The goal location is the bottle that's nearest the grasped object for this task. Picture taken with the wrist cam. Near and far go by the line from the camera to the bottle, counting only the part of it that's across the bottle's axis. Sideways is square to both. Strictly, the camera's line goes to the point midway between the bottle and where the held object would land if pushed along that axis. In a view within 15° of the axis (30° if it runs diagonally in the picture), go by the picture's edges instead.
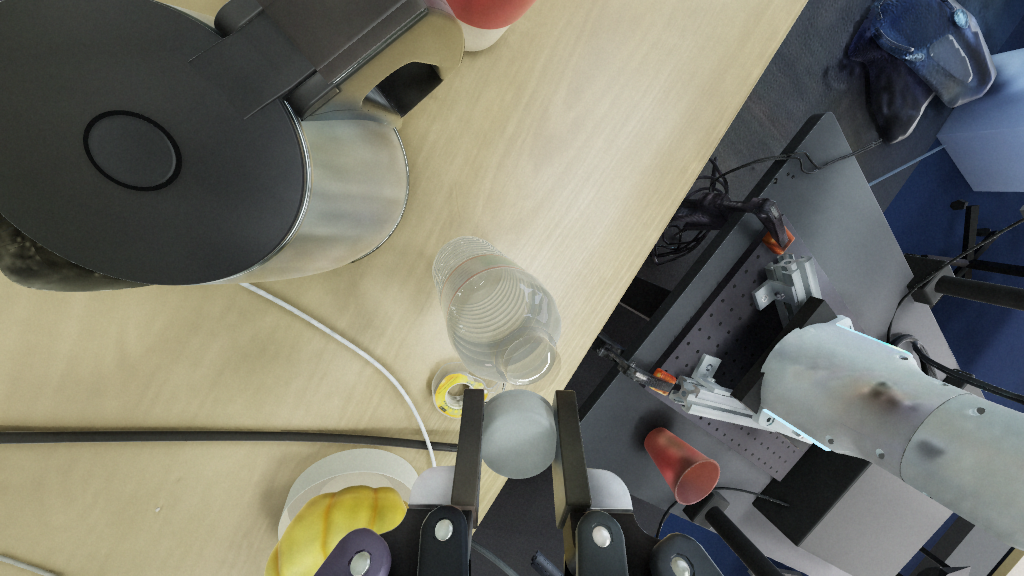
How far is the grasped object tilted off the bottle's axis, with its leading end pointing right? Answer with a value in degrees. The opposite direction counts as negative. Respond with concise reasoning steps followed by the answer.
Leading end at (517, 424)
10 mm back along its center line: (518, 442)
If it were straight, that would be at (526, 443)
The difference has a component of 6.6 px left
At about 2.97 px/mm, that's 6.6 / 2.97 = 2.2 mm
Its tail end leans asin(2.2 / 10) = 13° that way, so its leading end points right
Final answer: 13
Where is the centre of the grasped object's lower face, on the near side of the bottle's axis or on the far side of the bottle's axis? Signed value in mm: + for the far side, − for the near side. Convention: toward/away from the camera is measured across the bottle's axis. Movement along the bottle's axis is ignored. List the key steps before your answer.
Leading end at (517, 424), bottle at (529, 360)
Gap along the axis ≈ 29.5 mm
Pushed straight on, it lands at (498, 381)
Its miss has a component of 1.6 px to the far side
Scale that way ≈ 1.85 px/mm
Offset = 1.6 / 1.85 = 0.9 mm
Final answer: 0.9
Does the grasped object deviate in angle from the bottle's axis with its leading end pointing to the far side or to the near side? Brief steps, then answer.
Leading end at (517, 424)
10 mm back along its center line: (518, 442)
If it were straight, that would be at (526, 443)
The difference has a component of 3.5 px to the near side
At about 2.23 px/mm, that's 3.5 / 2.23 = 1.6 mm
Its tail end leans asin(1.6 / 10) = 9° that way, so its leading end points to the far side
Final answer: Far side
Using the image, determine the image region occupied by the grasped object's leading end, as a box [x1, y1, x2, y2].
[477, 388, 557, 457]
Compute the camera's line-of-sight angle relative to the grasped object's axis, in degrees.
37
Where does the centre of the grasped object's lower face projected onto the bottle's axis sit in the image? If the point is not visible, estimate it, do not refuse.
(555, 398)
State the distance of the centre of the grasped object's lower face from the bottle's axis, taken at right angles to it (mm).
16.8
